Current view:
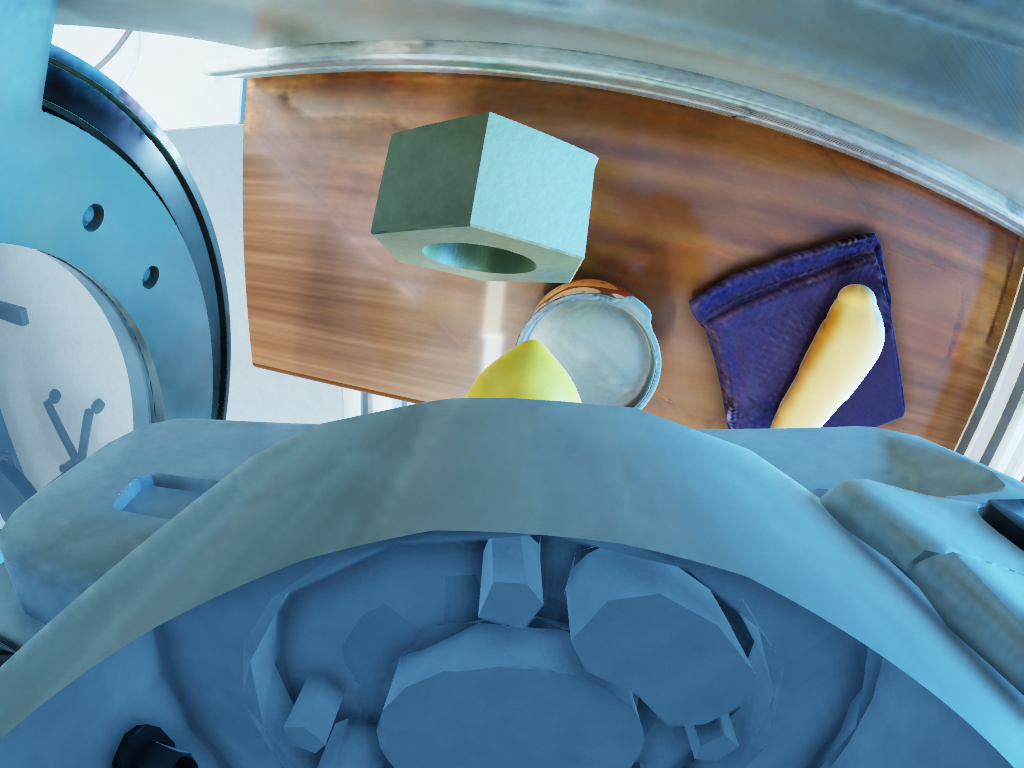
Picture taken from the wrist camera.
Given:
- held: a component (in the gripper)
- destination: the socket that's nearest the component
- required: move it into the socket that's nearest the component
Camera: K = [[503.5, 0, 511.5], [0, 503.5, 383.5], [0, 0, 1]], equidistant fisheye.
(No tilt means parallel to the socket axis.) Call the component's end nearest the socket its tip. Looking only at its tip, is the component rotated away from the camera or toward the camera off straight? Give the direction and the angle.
Away from the camera, 4.2°

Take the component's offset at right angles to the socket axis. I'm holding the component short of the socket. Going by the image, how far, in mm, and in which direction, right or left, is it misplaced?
21.1 mm, right
